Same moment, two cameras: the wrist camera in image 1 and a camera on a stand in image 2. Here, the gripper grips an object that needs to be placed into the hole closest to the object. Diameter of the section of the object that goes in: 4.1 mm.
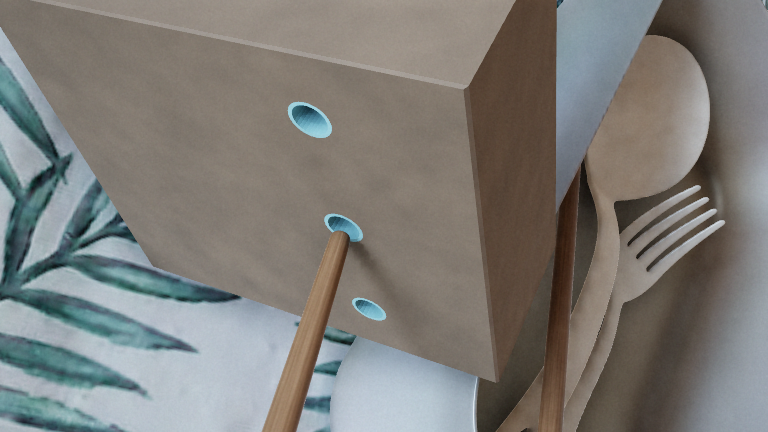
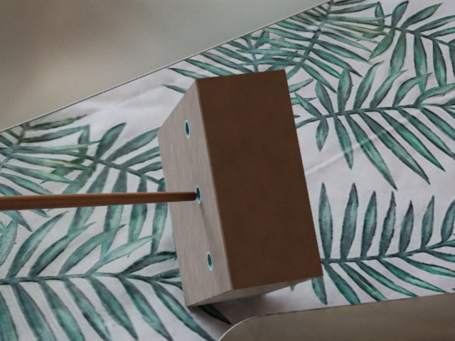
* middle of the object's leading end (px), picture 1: [341, 234]
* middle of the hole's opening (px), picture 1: [343, 227]
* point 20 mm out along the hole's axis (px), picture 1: [288, 321]
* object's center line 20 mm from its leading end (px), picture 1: [311, 330]
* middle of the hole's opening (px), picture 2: [198, 194]
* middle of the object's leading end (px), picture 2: [196, 196]
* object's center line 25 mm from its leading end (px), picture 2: [137, 198]
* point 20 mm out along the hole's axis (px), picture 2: [149, 201]
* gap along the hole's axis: 1.1 mm
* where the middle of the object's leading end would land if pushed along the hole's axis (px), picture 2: [198, 195]
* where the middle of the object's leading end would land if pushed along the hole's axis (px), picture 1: [344, 229]
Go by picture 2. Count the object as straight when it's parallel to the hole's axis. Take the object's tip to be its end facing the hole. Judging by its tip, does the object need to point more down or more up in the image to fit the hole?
up
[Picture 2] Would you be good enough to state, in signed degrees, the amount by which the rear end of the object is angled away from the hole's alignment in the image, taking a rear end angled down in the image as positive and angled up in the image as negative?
-5°
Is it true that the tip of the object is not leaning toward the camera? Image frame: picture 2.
Yes
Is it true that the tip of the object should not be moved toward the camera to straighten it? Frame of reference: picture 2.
No
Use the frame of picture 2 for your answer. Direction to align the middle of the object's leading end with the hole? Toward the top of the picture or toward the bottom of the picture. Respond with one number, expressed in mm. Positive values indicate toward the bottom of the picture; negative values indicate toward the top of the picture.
-0.5
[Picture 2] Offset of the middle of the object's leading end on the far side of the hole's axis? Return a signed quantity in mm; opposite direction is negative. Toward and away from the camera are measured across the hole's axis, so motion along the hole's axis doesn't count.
-0.2
